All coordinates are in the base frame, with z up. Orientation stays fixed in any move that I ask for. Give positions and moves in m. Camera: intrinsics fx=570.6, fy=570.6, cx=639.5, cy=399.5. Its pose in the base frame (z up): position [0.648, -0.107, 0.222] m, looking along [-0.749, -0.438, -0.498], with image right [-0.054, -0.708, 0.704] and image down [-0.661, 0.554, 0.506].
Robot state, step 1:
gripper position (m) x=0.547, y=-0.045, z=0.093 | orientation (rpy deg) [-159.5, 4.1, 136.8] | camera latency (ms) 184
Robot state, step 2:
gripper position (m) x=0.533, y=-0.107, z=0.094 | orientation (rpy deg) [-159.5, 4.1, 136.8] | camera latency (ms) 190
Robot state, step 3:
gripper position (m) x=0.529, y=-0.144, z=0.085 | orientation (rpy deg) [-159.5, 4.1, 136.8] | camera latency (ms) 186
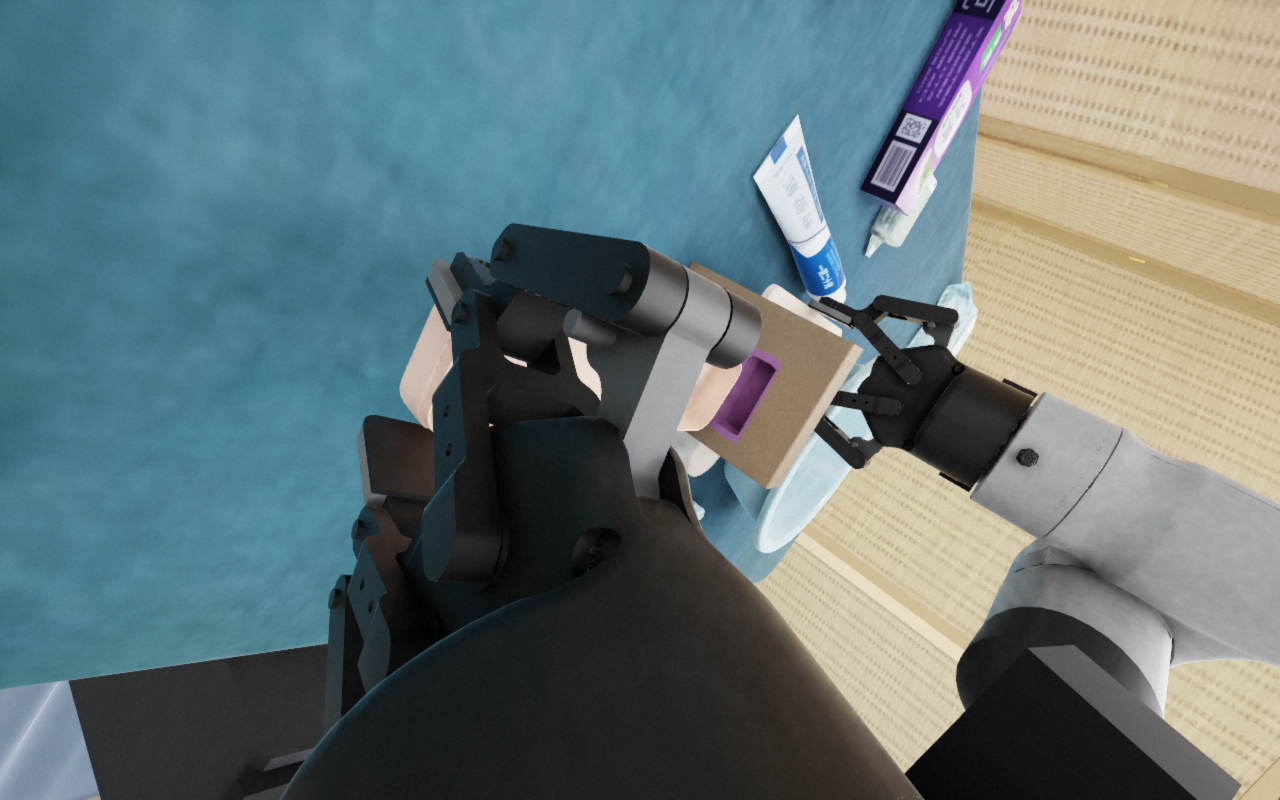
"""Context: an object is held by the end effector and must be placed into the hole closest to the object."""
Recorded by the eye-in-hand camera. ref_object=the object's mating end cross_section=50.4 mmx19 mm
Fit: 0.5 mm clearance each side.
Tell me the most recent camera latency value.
186 ms
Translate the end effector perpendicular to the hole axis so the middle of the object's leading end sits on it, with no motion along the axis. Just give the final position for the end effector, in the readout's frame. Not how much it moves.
x=0.530, y=-0.145, z=0.090
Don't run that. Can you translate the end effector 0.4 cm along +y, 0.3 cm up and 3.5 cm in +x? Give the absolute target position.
x=0.564, y=-0.140, z=0.088
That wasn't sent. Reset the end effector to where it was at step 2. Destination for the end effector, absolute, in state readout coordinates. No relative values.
x=0.533, y=-0.107, z=0.094
